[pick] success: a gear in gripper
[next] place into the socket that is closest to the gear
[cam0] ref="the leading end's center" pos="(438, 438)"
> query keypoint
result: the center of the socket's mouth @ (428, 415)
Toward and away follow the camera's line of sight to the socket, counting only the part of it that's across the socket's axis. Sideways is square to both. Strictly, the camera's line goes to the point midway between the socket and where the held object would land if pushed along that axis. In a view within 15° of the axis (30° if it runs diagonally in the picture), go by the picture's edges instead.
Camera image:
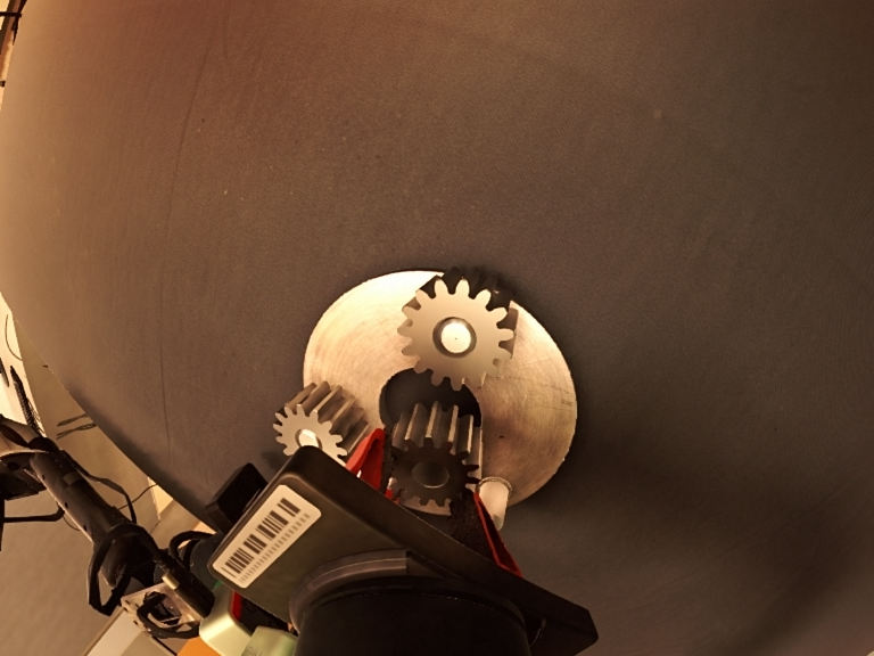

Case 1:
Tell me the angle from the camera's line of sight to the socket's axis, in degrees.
36.4°
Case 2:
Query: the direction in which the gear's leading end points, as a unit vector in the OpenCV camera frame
[0.13, -0.38, 0.92]
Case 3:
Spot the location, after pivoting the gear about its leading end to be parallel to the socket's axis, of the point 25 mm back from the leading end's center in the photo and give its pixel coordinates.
(423, 471)
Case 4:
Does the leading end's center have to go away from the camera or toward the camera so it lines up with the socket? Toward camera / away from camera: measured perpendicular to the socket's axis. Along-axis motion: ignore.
toward
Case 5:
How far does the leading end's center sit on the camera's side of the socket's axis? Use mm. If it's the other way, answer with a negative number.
-6
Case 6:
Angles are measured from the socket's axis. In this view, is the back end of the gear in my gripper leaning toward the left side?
No
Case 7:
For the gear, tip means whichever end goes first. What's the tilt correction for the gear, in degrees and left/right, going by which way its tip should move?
7.2° right
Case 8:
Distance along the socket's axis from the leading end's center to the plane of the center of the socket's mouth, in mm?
5 mm
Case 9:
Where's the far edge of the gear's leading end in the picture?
(423, 467)
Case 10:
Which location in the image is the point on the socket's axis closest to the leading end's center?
(425, 421)
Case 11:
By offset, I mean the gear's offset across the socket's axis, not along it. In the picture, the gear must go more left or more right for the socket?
More left
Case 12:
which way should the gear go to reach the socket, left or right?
left
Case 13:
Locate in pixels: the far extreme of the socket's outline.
(412, 451)
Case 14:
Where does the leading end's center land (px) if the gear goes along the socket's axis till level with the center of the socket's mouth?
(440, 432)
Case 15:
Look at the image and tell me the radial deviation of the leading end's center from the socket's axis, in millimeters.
11 mm
